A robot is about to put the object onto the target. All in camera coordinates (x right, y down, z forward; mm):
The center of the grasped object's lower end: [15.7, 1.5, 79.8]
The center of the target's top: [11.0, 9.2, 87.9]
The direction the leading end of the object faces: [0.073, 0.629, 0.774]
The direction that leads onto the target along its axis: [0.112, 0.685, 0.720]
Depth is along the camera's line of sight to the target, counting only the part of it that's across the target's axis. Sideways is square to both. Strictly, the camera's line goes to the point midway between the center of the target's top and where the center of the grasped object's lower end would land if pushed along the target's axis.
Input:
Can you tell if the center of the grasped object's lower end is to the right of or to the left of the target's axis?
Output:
Right
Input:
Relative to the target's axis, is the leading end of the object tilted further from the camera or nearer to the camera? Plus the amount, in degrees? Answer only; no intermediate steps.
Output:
4 degrees further
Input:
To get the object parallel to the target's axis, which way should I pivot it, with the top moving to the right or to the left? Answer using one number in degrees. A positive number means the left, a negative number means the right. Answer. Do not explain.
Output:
+3
